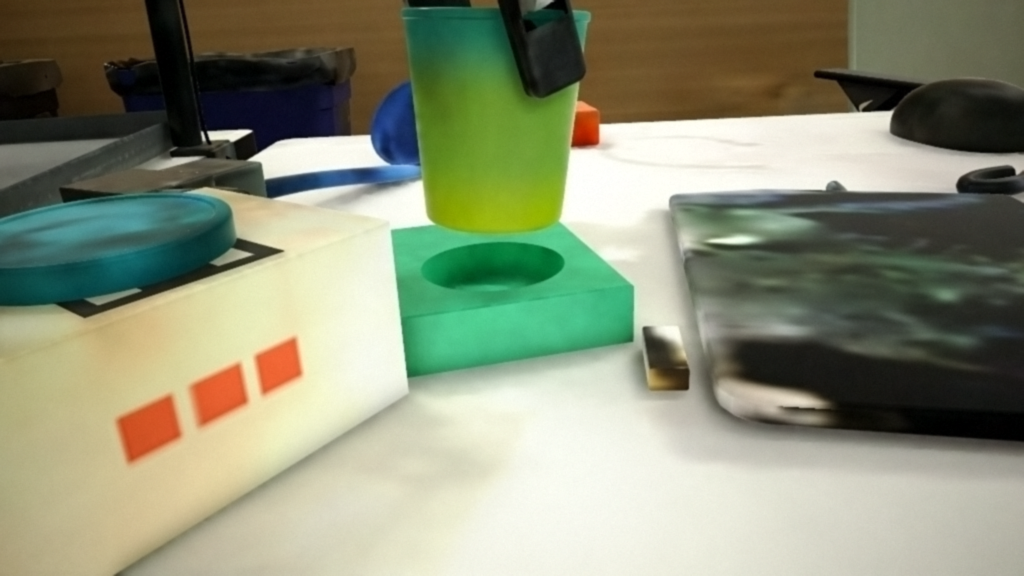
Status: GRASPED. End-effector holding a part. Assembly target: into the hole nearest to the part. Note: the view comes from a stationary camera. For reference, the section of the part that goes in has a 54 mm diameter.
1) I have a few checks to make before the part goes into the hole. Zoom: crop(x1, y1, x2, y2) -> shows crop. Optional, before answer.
crop(300, 0, 700, 400)
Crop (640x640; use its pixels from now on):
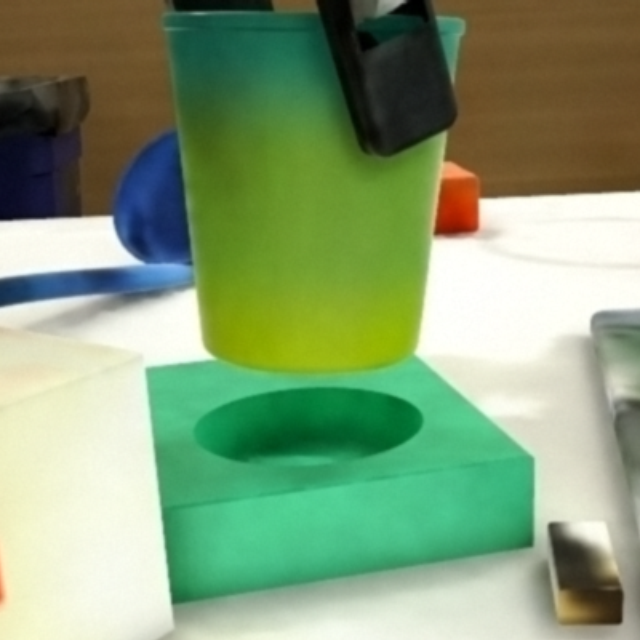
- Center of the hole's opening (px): (308, 423)
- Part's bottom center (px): (310, 350)
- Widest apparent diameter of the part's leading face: 213 px
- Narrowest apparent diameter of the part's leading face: 50 px
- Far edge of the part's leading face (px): (308, 327)
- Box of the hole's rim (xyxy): [193, 387, 423, 465]
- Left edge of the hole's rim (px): (192, 430)
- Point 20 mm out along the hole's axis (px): (303, 346)
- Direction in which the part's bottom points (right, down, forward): [-0.02, 0.95, 0.32]
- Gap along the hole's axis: 20.9 mm
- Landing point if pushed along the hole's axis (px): (315, 432)
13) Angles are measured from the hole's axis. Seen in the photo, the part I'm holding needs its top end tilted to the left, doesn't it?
Yes
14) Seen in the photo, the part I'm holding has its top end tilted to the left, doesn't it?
No
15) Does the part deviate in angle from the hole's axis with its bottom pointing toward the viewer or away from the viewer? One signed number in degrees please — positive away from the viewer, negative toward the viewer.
-3
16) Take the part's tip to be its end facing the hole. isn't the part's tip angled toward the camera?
yes
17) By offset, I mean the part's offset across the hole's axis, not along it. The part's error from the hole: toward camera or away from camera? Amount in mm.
Toward camera, 7.0 mm.
